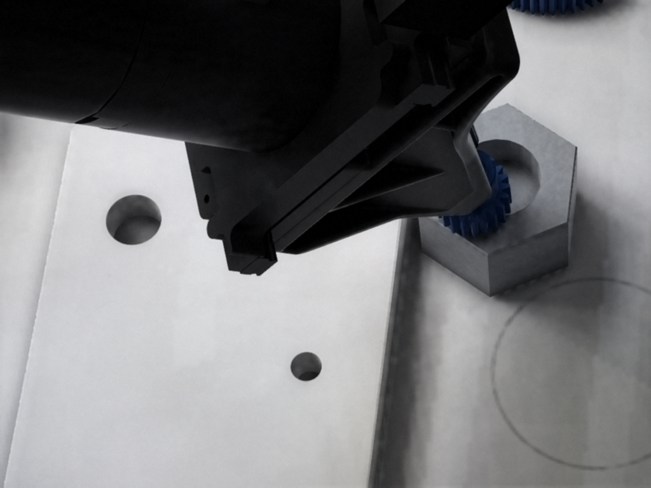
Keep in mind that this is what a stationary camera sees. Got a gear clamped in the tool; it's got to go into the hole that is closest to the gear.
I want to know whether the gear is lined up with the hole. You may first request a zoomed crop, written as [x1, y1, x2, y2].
[350, 50, 620, 320]
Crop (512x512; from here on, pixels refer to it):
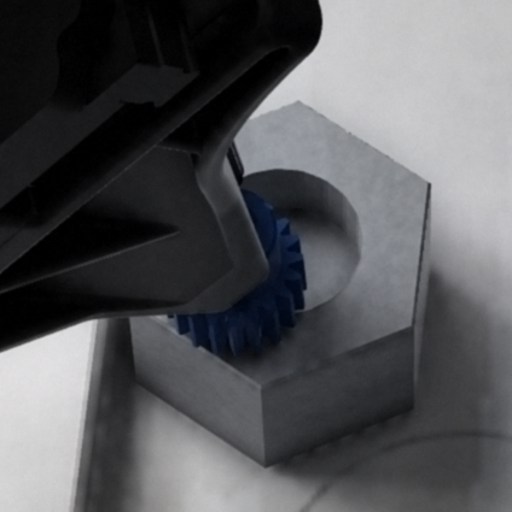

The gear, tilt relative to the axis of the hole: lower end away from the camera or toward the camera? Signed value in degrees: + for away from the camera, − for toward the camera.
1.1

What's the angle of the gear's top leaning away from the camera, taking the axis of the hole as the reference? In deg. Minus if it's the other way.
-1.1

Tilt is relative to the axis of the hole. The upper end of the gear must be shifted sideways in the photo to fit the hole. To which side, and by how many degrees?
Right, 2.0°

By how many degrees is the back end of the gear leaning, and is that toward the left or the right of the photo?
2.0°, toward the left.

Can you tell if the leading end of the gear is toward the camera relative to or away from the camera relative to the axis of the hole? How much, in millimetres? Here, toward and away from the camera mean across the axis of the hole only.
9.4 mm toward

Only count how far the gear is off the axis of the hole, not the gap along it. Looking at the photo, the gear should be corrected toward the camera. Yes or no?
No
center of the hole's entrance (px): (279, 241)
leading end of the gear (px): (234, 291)
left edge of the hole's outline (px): (197, 246)
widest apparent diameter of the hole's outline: 166 px
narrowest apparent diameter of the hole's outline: 145 px
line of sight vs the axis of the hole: 27.8°
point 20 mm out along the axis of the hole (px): (276, 180)
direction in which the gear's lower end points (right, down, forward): [0.11, 0.42, 0.90]
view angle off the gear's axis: 26.2°
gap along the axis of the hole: 1.9 mm
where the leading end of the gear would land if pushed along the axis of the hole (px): (235, 297)
